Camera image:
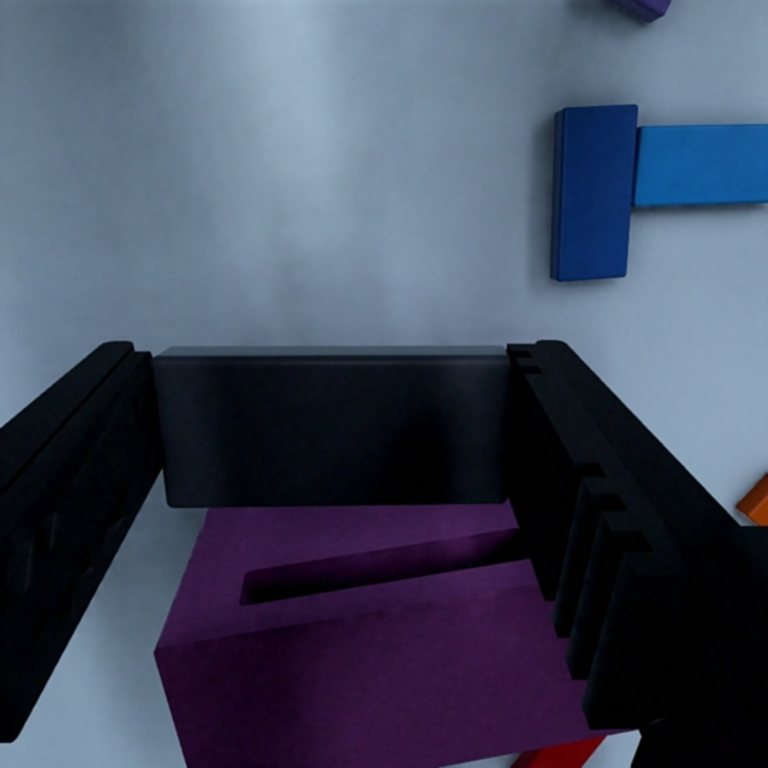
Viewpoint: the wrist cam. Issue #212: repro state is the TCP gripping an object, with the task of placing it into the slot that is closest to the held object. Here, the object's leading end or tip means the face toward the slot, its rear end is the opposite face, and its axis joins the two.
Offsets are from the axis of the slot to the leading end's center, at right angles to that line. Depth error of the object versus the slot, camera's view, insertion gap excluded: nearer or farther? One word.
nearer
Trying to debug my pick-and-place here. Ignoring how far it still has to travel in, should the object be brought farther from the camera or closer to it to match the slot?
Farther
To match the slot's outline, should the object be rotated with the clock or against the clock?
against
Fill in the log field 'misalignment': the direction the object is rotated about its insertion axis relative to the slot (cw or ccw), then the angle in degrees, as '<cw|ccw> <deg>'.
cw 4
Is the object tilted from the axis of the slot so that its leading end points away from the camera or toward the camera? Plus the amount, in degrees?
0°
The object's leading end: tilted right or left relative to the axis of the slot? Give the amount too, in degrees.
left, 7°
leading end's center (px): [340, 496]
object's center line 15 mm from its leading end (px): [337, 386]
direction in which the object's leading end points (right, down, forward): [-0.01, 0.96, 0.29]
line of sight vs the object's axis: 62°
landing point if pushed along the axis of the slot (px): [356, 602]
